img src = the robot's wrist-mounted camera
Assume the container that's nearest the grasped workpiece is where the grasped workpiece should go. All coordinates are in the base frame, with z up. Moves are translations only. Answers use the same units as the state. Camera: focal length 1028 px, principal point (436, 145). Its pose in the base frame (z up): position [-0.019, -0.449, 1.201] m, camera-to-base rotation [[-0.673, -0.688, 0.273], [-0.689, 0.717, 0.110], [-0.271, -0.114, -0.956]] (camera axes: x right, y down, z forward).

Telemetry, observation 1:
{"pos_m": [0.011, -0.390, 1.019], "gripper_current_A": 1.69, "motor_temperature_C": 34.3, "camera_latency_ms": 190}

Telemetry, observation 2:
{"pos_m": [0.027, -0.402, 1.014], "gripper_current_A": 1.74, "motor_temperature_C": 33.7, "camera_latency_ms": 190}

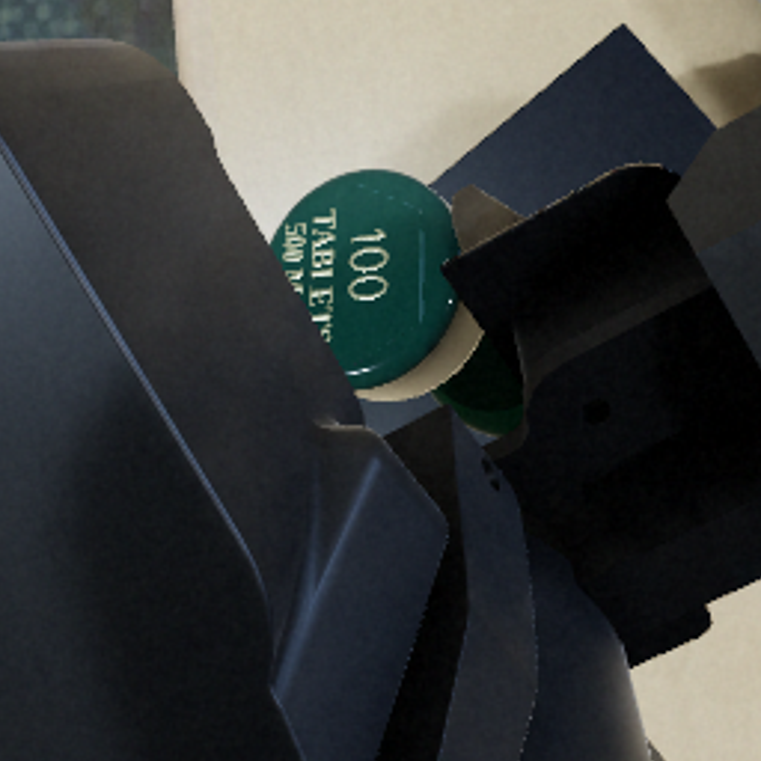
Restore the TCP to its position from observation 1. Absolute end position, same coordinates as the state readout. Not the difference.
[0.011, -0.390, 1.019]
